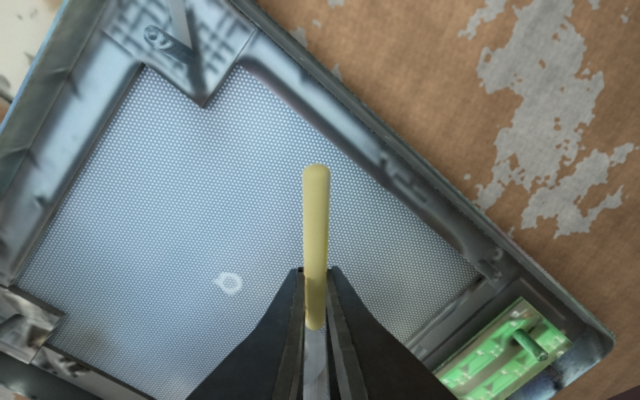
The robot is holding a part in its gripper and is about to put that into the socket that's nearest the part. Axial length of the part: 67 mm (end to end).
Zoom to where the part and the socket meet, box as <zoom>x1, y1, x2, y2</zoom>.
<zoom>220, 250, 370, 400</zoom>
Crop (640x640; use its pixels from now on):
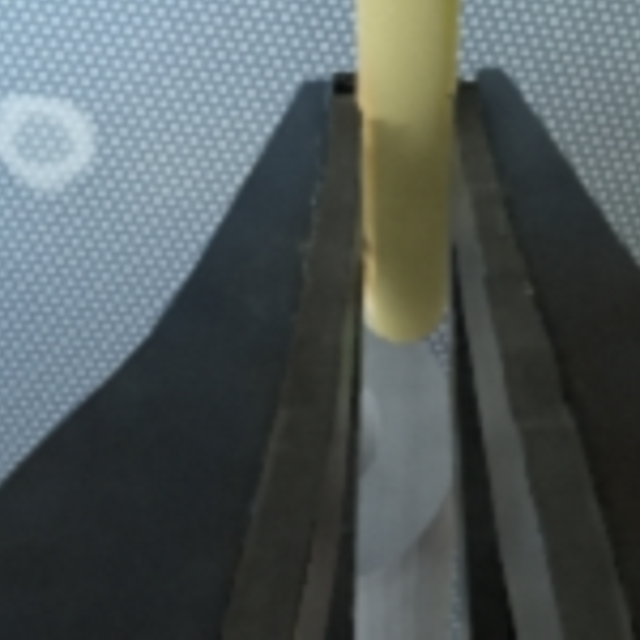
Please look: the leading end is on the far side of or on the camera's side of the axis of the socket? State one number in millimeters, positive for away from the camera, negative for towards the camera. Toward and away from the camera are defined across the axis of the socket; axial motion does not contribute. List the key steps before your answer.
Leading end at (403, 316), socket at (319, 429)
Gap along the axis ≈ 19.5 mm
Pushed straight in, it lands at (401, 437)
Its miss has a component of 12.1 px towards the camera
Scale that way ≈ 9.81 px/mm
Offset = 12.1 / 9.81 = 1.2 mm
=> -1.2
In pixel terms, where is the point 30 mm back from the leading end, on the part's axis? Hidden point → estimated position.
(406, 76)
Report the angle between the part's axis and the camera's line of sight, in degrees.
35 degrees
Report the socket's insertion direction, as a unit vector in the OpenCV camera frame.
[-0.02, 0.87, 0.49]
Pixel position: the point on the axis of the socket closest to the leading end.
(314, 309)
